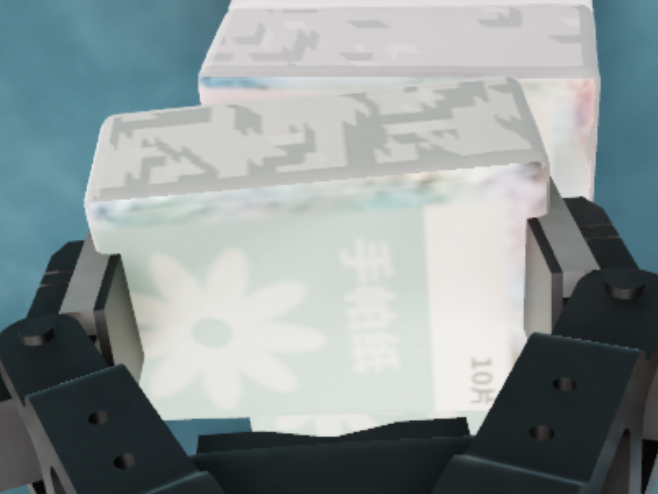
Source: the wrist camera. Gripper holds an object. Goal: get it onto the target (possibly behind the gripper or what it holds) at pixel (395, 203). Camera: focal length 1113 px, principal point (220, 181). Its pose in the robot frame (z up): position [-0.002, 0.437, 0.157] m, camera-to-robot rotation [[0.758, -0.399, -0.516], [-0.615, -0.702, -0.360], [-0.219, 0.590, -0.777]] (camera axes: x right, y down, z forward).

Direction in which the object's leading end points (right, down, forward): [0.03, -0.58, 0.82]

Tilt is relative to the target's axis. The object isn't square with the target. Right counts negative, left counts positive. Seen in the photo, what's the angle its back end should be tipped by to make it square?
11°

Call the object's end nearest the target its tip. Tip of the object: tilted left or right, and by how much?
Left by 11°
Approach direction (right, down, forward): [0.22, -0.59, 0.78]

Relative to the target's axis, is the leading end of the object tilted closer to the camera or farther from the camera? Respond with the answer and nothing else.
Farther

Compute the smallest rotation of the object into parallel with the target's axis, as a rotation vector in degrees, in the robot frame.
[-5, -10, 0]
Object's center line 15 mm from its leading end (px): (324, 266)

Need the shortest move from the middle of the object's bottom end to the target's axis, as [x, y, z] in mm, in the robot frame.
[9.2, -9.2, 0.0]
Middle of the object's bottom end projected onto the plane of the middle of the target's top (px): (327, 188)
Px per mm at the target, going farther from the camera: 4.2
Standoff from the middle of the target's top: 7.9 mm
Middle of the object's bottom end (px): (321, 214)

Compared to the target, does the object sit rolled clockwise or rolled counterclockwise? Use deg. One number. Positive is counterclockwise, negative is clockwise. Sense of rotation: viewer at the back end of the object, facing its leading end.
0

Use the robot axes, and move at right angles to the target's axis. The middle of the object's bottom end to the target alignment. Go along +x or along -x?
+x
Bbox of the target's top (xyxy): [195, 78, 602, 319]

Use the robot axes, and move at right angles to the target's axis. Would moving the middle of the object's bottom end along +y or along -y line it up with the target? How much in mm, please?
9.2 mm -y

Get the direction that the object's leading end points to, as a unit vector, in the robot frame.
[-0.17, 0.09, -0.98]

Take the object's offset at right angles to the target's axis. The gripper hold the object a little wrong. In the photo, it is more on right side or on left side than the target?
Left side

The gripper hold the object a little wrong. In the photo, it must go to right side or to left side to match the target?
Right side
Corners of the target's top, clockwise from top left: (195, 78), (602, 80), (582, 319), (231, 300)
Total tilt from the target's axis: 11 degrees
